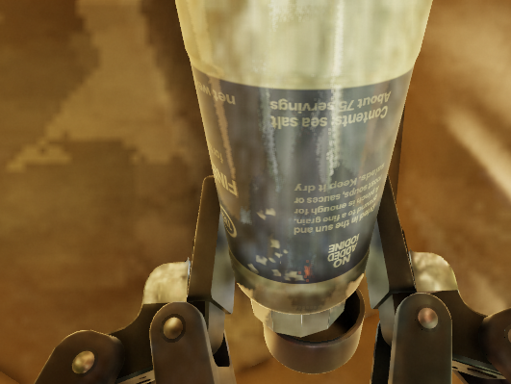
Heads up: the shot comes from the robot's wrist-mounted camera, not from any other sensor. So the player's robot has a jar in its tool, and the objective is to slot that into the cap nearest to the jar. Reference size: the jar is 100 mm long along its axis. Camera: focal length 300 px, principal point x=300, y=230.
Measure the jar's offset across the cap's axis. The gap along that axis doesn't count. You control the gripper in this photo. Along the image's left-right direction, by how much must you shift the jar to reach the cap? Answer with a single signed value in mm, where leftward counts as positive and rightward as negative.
-6.3 mm
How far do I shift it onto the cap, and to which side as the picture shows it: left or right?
6.3 mm to the right
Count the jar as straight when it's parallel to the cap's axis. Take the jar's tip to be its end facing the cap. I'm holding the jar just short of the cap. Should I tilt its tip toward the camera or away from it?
Toward the camera.
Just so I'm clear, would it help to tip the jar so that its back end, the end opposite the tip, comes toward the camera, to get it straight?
No
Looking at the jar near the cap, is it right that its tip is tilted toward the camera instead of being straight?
No
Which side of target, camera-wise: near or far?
Near.
